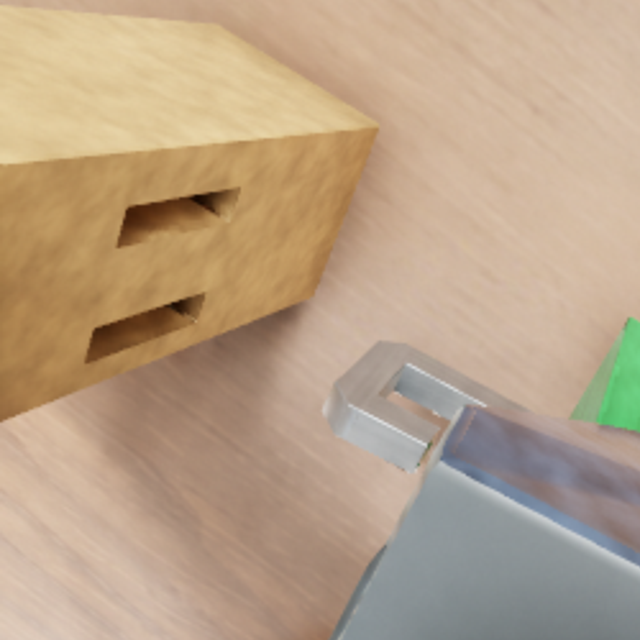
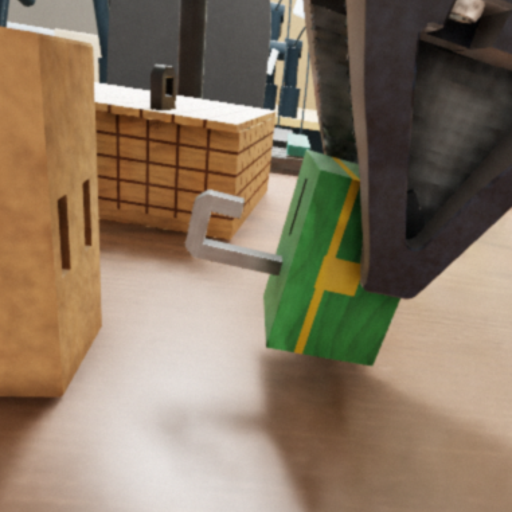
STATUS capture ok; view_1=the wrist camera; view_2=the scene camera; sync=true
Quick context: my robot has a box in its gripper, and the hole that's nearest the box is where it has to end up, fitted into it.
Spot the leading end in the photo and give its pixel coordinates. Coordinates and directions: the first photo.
[350, 374]
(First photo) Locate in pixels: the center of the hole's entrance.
[183, 215]
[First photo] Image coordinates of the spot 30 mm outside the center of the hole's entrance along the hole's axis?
[381, 337]
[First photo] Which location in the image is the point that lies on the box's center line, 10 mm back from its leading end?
[421, 411]
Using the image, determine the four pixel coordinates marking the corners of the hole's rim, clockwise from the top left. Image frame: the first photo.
[126, 206], [241, 186], [230, 222], [115, 248]
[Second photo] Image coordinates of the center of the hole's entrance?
[87, 215]
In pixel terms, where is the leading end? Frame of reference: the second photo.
[190, 221]
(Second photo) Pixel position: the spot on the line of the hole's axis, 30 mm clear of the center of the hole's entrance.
[194, 225]
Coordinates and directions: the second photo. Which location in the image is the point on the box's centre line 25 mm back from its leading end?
[274, 241]
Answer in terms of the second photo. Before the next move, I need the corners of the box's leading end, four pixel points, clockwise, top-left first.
[197, 191], [185, 244], [183, 250], [195, 195]
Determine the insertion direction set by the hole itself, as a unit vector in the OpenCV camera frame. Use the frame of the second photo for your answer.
[-0.98, -0.08, -0.19]
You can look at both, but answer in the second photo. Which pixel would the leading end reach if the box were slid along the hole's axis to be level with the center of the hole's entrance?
[80, 211]
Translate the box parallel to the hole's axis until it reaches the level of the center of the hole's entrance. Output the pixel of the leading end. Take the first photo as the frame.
[156, 254]
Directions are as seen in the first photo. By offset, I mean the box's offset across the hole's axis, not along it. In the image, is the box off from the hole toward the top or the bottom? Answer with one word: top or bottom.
bottom
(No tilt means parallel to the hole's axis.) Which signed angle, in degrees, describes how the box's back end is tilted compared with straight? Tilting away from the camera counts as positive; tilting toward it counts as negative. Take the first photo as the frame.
+8°
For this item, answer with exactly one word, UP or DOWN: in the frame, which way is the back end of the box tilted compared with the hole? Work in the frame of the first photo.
UP
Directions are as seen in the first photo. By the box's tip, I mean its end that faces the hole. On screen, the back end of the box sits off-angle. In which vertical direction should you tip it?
Down
